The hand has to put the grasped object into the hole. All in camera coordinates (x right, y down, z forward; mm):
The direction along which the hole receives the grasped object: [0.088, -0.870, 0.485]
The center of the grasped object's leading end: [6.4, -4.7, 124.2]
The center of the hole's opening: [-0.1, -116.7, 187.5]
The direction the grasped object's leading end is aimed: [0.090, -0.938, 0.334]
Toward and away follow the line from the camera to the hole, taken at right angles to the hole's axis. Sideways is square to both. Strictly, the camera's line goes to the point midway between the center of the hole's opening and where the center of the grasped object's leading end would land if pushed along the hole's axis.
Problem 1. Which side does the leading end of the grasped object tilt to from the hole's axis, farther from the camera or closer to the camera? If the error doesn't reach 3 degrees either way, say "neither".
Closer

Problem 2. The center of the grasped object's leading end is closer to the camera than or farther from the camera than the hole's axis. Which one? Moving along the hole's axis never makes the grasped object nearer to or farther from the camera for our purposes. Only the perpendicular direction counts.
Closer

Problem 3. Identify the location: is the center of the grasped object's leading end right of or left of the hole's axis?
Right
